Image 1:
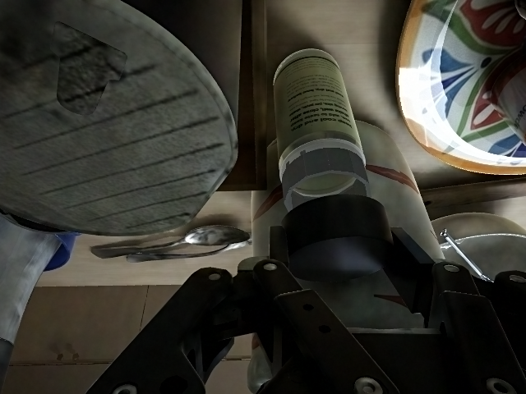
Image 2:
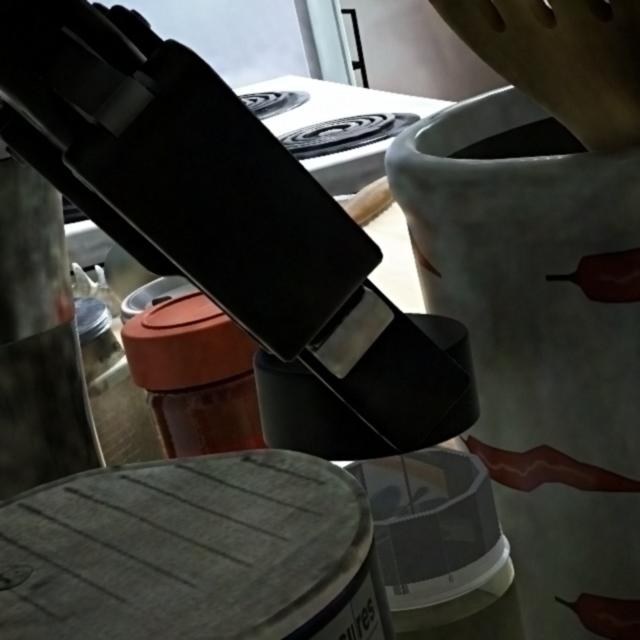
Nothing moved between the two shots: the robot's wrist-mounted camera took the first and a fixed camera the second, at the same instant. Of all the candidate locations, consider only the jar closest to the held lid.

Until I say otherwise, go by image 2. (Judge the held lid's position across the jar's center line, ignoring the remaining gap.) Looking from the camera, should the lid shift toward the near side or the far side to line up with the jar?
Far side

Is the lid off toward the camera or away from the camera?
toward the camera

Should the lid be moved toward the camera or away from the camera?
away from the camera

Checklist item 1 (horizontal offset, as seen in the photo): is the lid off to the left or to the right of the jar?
Left

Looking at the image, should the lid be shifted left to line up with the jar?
No

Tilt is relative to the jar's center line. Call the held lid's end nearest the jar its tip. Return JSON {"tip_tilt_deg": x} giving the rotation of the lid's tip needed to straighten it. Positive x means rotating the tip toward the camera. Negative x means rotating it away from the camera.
{"tip_tilt_deg": -2}

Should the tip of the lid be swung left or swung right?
It should be swung right.

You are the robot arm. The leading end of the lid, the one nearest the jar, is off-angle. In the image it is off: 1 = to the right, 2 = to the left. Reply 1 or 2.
2

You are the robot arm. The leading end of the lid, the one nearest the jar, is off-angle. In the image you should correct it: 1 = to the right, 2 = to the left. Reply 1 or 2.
1
